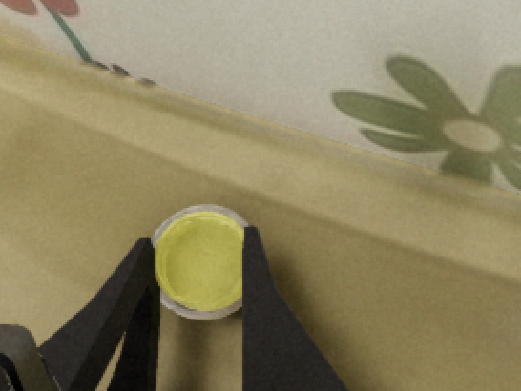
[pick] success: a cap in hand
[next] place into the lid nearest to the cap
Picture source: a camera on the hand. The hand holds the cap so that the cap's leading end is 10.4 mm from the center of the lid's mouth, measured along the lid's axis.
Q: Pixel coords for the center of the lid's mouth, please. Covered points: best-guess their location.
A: [199, 257]
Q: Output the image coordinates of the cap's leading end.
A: [208, 265]
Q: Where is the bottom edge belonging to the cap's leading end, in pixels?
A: [211, 311]
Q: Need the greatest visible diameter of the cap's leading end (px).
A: 95
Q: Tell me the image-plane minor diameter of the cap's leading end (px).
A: 89
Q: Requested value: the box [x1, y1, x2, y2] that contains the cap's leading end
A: [162, 220, 256, 311]
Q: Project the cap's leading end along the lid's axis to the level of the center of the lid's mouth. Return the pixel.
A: [217, 274]
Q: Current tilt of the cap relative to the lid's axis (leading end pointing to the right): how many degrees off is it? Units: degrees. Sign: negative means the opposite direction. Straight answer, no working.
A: -4
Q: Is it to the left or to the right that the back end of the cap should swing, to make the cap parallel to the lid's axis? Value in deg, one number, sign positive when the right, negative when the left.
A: -4
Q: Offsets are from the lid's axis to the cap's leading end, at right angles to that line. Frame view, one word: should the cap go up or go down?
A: up
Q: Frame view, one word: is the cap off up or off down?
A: down
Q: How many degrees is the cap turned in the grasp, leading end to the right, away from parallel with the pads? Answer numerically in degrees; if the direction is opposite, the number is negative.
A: 0
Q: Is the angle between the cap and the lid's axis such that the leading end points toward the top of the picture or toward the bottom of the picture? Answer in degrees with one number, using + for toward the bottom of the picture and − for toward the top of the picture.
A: -6
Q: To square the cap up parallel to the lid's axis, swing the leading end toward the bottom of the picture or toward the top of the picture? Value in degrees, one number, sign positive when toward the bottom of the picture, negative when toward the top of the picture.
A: +6
